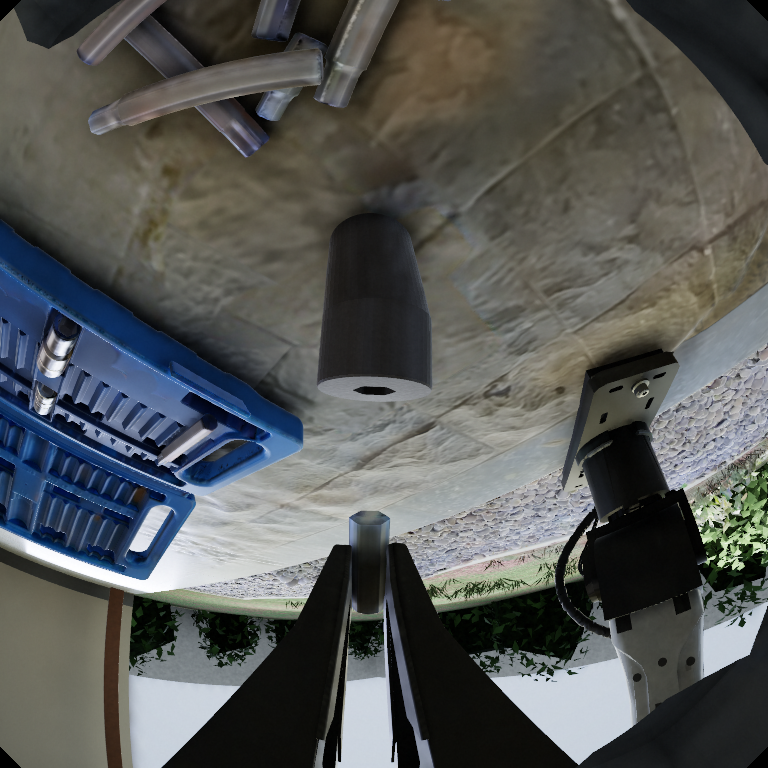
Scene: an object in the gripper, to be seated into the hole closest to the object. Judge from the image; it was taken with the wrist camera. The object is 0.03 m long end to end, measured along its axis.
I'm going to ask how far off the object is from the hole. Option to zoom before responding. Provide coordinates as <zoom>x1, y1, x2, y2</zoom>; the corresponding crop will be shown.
<zoom>220, 330, 640, 750</zoom>
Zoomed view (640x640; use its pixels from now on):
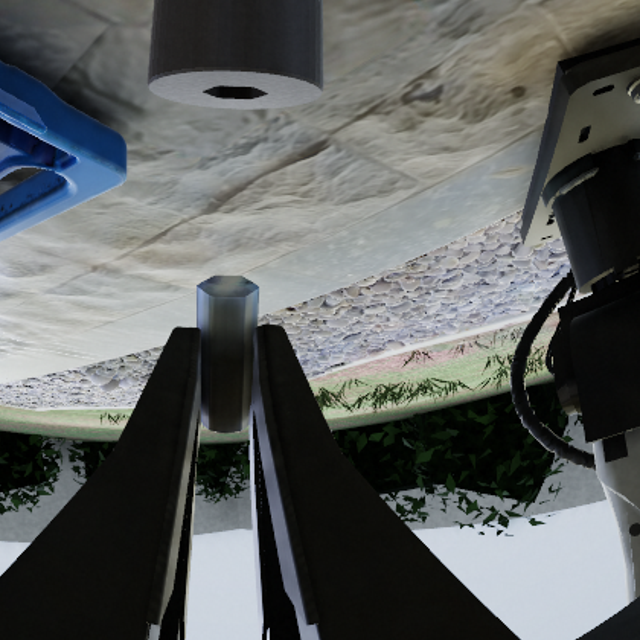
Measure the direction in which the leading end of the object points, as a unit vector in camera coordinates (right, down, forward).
[0.03, -1.00, 0.00]
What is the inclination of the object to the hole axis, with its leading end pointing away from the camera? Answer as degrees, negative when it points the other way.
-14
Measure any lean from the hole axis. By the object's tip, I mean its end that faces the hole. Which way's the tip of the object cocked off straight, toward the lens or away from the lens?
Toward
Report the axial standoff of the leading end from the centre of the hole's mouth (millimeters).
34.8 mm
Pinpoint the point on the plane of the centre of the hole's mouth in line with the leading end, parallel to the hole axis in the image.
(234, 90)
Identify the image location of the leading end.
(228, 283)
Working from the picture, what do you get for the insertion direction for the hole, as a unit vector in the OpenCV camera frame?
[0.03, -0.97, 0.23]
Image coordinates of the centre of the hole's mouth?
(235, 92)
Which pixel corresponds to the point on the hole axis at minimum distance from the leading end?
(228, 282)
